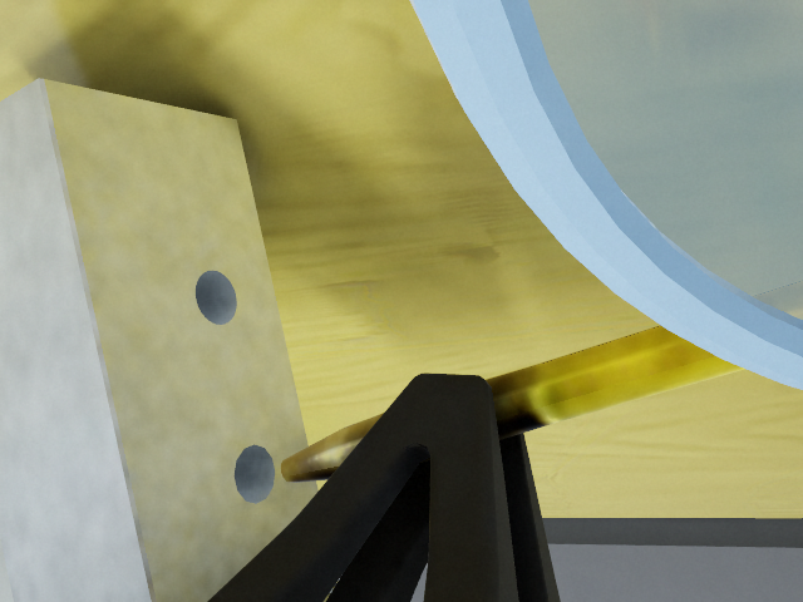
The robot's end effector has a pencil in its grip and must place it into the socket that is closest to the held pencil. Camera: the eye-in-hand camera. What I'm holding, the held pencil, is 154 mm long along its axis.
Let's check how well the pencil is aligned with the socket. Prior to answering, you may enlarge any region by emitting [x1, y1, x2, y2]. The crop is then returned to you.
[150, 370, 370, 590]
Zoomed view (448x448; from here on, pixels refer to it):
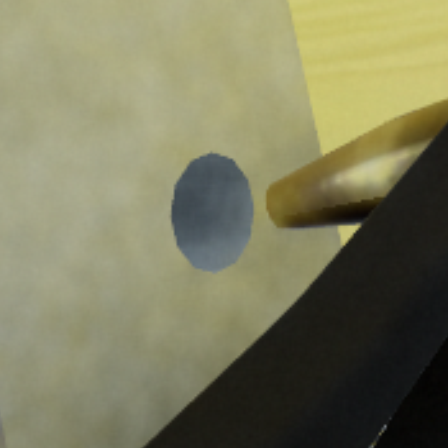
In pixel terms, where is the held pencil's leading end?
(281, 205)
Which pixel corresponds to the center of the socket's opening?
(213, 211)
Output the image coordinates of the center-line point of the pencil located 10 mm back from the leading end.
(363, 180)
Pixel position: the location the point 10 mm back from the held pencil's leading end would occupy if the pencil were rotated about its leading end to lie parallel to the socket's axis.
(361, 197)
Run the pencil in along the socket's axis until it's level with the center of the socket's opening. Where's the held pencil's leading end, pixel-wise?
(187, 214)
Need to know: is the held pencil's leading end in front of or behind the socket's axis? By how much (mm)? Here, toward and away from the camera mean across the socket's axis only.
in front, 3.9 mm
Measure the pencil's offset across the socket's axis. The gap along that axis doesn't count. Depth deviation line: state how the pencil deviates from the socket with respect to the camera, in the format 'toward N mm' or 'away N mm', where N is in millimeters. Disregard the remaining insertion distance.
toward 3.9 mm
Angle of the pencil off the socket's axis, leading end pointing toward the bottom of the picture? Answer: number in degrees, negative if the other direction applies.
+9
